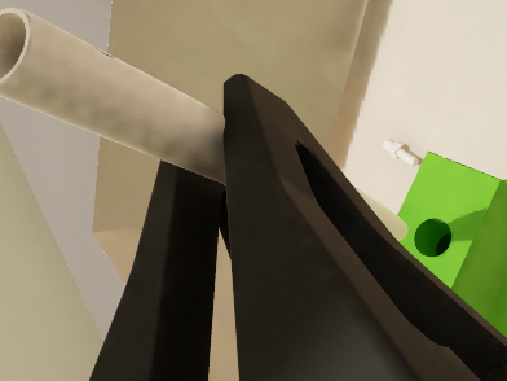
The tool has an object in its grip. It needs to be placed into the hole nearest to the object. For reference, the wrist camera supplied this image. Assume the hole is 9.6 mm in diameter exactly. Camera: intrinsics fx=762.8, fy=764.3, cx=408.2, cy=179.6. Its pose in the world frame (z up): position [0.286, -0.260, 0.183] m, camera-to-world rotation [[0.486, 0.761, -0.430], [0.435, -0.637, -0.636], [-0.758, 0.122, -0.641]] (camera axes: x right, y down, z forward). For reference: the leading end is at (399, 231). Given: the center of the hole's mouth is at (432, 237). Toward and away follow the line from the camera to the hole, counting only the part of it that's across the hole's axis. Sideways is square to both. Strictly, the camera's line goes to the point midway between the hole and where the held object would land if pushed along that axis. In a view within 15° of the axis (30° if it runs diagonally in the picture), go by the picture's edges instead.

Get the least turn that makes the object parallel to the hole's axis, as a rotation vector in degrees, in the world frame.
[-3, 1, -1]
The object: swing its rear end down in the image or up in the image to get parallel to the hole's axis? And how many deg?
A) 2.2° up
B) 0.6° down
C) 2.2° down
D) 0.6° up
A
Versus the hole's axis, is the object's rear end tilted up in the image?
no
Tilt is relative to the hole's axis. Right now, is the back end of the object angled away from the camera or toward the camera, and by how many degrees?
Away from the camera, 2.8 degrees
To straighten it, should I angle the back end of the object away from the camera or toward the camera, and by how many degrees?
Toward the camera, 2.8 degrees
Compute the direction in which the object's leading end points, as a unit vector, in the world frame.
[0.03, -0.53, -0.85]
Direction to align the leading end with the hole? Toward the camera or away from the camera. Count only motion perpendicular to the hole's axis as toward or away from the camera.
toward
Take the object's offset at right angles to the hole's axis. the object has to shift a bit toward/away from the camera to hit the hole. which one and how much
toward, 4 mm
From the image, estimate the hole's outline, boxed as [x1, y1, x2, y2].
[414, 218, 451, 257]
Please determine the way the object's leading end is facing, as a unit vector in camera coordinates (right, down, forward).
[0.42, 0.26, 0.87]
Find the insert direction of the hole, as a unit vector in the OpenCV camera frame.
[0.37, 0.27, 0.89]
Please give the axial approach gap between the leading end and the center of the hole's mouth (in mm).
10 mm
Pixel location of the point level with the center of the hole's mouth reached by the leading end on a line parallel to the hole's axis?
(415, 239)
